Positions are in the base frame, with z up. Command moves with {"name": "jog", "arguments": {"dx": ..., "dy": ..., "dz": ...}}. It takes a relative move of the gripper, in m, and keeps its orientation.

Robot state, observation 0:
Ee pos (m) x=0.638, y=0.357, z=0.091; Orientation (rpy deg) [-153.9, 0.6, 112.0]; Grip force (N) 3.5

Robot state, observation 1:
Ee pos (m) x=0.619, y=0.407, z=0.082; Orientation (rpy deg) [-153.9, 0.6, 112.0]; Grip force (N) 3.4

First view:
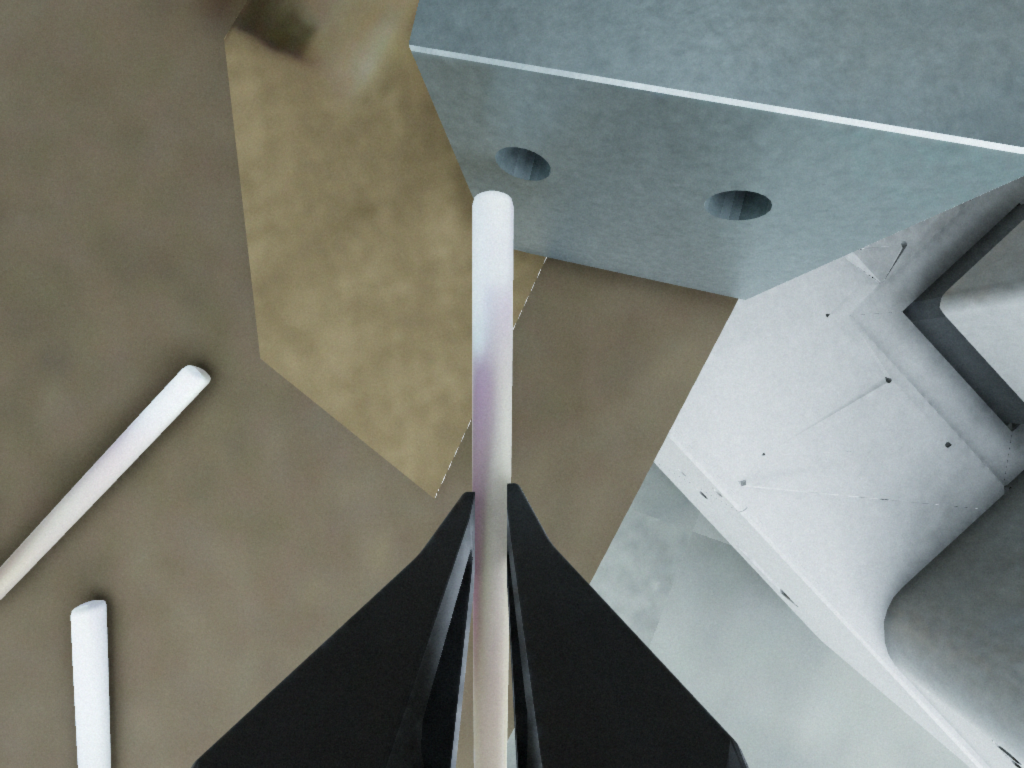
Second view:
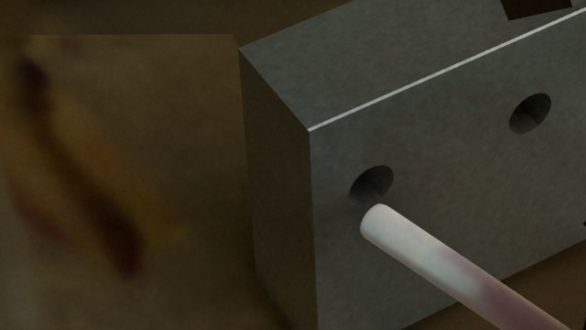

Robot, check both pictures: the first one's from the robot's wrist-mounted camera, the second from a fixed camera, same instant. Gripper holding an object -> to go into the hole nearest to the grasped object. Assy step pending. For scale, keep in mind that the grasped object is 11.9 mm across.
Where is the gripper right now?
x=0.619, y=0.407, z=0.082
